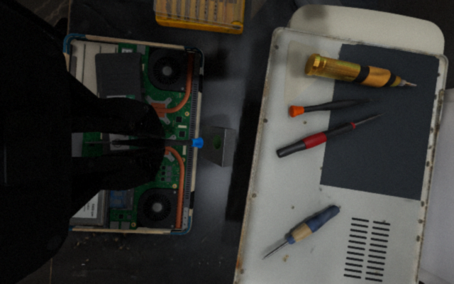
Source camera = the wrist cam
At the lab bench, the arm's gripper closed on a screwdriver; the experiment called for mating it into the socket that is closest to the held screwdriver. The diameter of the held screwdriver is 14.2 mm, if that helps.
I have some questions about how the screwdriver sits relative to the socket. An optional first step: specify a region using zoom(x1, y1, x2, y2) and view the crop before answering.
zoom(150, 100, 250, 200)
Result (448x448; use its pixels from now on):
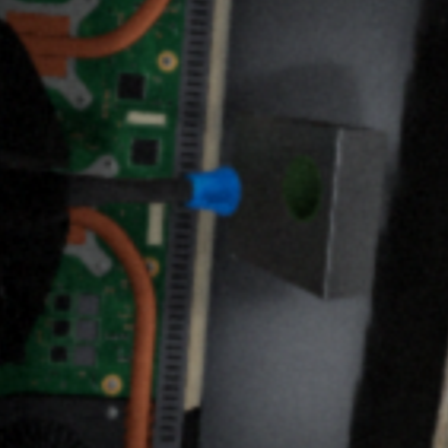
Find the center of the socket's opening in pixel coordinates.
(302, 189)
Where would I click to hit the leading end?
(231, 190)
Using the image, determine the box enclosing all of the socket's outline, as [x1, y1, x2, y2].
[286, 159, 319, 218]
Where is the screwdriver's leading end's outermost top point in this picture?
(231, 166)
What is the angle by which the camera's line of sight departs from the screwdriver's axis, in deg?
64.1
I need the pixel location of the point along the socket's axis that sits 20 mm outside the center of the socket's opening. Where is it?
(247, 189)
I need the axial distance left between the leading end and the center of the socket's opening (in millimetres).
24
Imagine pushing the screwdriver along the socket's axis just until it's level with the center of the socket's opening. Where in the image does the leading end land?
(297, 189)
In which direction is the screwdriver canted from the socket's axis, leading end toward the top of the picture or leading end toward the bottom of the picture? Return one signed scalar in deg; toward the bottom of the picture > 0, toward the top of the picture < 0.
0.7
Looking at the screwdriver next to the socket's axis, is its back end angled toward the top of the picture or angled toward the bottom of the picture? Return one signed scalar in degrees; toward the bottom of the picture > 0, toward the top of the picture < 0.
-0.7
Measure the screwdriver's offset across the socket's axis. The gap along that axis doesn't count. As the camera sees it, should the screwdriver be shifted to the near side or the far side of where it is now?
the near side
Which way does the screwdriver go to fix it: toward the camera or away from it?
Toward the camera, 3 mm.
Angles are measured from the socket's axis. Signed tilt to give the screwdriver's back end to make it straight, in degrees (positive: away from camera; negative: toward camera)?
-3.2°
